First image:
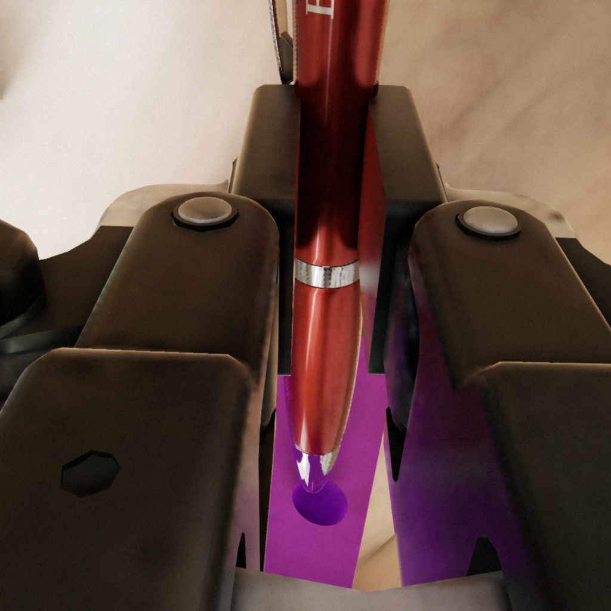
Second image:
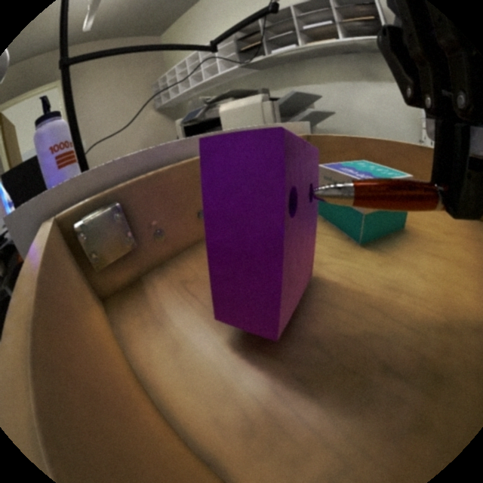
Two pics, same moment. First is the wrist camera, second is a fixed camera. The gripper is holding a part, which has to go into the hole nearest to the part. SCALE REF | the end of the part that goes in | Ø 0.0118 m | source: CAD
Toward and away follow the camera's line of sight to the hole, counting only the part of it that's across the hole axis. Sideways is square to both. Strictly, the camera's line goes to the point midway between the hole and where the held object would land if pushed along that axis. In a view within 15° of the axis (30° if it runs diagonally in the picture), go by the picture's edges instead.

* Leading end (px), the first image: (312, 486)
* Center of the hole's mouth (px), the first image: (320, 500)
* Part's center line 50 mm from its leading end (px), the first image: (326, 282)
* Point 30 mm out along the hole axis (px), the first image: (367, 402)
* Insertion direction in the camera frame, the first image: [-0.28, 0.77, 0.57]
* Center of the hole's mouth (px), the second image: (293, 202)
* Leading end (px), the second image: (313, 193)
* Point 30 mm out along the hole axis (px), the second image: (372, 210)
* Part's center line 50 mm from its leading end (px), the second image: (426, 197)
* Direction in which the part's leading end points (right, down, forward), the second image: [-0.96, 0.00, 0.29]
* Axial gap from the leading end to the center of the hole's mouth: 7.0 mm
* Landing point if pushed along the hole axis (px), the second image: (295, 192)
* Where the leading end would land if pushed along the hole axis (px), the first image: (303, 507)

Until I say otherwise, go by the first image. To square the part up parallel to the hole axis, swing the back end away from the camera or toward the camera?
Away

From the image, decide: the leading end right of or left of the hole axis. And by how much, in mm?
Left, 2.5 mm

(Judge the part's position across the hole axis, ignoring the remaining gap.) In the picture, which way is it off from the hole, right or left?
left

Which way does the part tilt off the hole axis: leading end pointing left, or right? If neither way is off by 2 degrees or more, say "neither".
Right

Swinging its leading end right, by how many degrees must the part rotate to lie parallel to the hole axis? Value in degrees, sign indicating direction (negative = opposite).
-13

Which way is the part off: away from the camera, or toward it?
toward

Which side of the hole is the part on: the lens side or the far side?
the lens side

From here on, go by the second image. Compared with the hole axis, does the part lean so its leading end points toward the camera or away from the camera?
Toward

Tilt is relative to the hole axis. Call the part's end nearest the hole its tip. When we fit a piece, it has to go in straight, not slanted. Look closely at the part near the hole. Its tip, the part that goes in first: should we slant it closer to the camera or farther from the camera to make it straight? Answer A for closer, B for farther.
B
